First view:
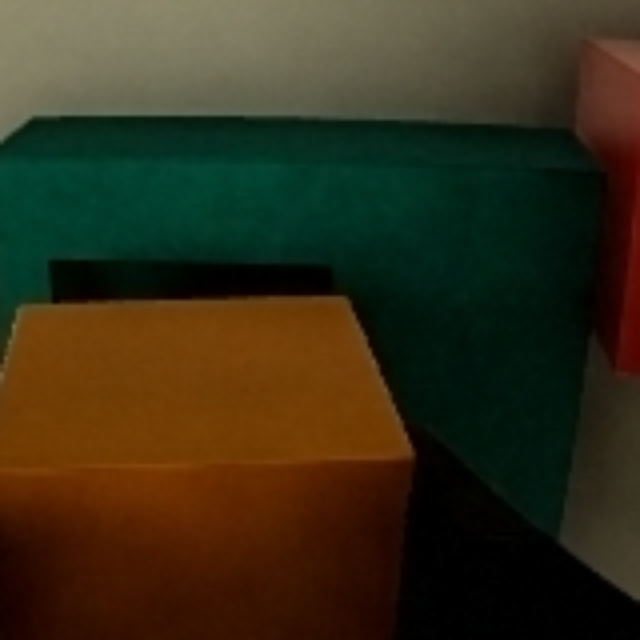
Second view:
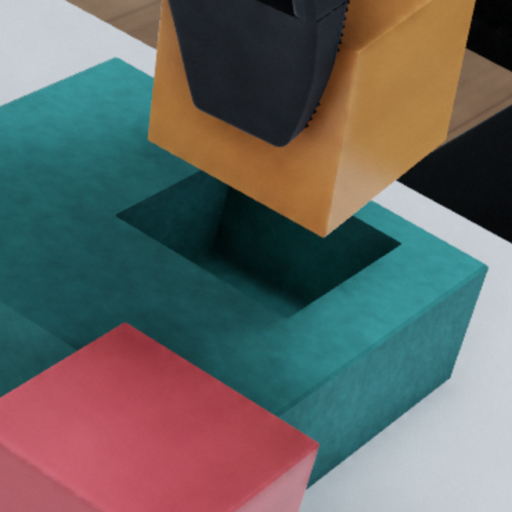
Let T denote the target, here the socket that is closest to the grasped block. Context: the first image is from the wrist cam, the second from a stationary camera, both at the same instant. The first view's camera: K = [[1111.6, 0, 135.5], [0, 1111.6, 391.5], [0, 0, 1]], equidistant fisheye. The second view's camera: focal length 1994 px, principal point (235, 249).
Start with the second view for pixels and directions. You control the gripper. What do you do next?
Tilt the grasped block's back end 5.0 degrees to the right and 8.0 degrees away from the viewer, pivoting on its leading end. Shift the grasped block 2.4 mm to the left and 4.0 mm away from the viewer. Then guide it straight in.
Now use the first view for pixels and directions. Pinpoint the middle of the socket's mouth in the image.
(191, 391)
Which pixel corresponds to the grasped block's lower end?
(186, 442)
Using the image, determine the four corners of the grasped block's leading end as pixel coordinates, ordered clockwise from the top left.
(18, 303), (349, 293), (333, 563), (43, 572)
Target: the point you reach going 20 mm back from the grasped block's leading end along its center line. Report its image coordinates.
(192, 528)
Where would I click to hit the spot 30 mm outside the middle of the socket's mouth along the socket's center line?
(160, 495)
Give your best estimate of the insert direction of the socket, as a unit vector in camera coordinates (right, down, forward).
[0.17, -0.43, 0.89]
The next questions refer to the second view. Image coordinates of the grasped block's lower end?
(298, 141)
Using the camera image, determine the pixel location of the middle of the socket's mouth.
(261, 229)
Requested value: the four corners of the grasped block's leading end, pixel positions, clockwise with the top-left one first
(146, 140), (276, 52), (446, 141), (323, 240)
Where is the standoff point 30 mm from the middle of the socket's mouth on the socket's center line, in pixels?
(297, 96)
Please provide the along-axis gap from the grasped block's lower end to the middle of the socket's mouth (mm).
23.1
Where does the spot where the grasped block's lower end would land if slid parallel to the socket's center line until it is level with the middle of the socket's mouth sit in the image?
(270, 243)
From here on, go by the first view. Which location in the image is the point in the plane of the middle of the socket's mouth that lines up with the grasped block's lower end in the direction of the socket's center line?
(208, 368)
